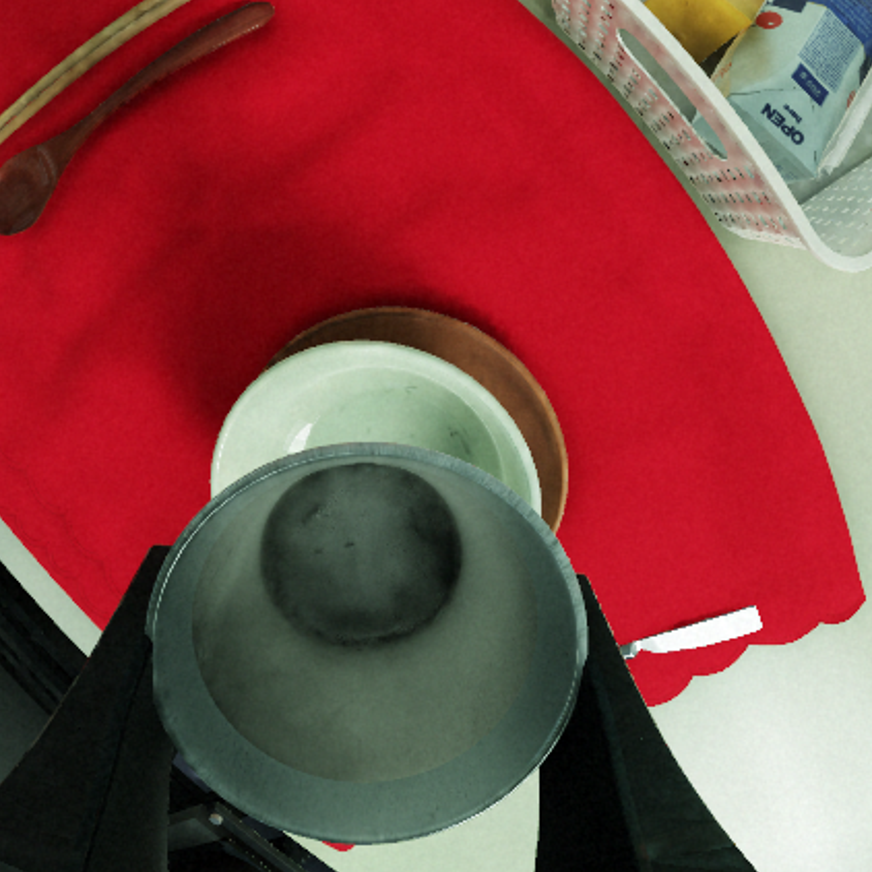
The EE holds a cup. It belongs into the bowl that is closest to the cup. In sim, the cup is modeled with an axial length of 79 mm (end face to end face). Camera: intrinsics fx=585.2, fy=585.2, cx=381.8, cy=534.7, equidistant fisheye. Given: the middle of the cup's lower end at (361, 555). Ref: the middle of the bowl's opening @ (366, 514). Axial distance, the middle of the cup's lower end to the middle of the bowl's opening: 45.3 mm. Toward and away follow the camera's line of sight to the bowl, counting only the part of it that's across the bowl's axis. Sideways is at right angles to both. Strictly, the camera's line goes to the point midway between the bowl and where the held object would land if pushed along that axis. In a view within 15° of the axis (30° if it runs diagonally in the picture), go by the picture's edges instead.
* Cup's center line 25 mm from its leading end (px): (362, 581)
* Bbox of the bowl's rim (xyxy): [216, 352, 531, 646]
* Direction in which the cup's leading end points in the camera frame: [-0.05, -0.22, 0.97]
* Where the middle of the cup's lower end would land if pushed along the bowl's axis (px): (388, 496)
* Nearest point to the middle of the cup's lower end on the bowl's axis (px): (334, 576)
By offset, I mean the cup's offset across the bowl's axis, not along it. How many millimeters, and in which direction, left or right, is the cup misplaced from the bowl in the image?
4.3 mm, right
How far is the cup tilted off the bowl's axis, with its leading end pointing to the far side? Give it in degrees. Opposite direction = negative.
+19
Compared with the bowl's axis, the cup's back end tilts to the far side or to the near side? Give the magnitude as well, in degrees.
19° to the near side
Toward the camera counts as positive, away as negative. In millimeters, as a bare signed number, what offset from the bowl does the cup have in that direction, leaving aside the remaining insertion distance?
10.9
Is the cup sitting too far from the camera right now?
No
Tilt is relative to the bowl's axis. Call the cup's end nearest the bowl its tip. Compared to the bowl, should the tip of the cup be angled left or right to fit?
Right.
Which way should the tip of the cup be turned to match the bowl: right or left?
Right
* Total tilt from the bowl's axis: 20°
